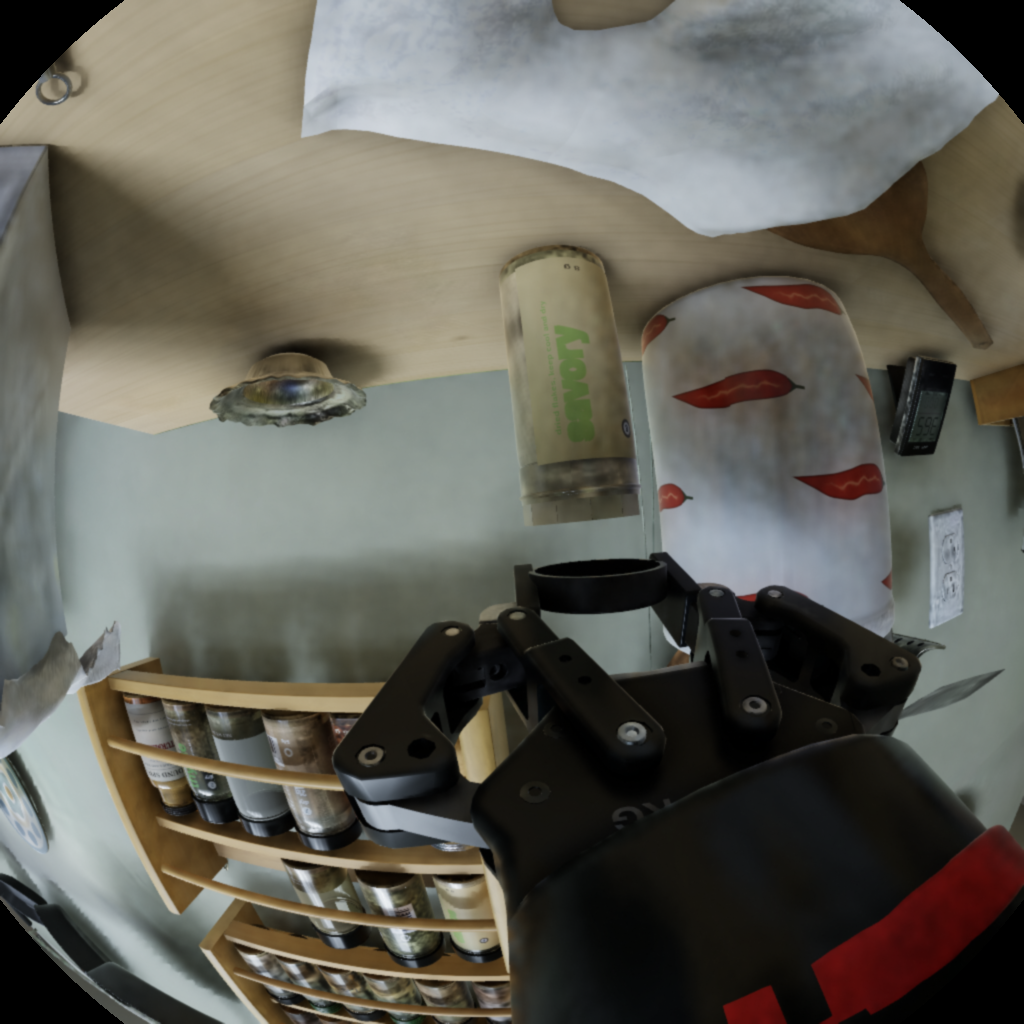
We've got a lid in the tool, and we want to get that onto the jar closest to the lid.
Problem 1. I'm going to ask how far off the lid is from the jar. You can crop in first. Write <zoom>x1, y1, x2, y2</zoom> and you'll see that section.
<zoom>510, 410, 790, 690</zoom>
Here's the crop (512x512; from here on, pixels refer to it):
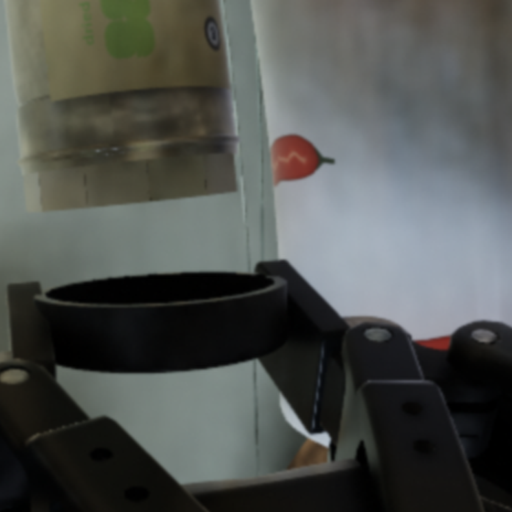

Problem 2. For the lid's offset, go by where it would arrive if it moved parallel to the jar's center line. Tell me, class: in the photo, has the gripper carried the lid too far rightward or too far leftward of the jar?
It has carried it too far rightward.

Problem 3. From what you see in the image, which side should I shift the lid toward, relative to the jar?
The left

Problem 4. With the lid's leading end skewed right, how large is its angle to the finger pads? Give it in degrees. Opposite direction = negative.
0

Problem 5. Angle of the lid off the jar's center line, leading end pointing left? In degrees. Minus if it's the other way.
-2

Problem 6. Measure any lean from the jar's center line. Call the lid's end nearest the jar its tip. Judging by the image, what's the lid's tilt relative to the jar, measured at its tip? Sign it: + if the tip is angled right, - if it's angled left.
2°

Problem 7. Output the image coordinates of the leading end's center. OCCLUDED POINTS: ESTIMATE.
[159, 286]

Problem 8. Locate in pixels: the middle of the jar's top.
[133, 201]

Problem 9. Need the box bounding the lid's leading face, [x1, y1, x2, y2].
[33, 271, 286, 306]

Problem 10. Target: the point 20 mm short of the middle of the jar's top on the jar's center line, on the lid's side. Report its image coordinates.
[142, 297]

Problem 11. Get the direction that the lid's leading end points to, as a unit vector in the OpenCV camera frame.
[-0.06, -1.00, 0.01]

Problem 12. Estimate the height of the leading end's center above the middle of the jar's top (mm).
17 mm

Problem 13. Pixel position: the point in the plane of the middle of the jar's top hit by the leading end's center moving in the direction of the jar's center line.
[151, 200]
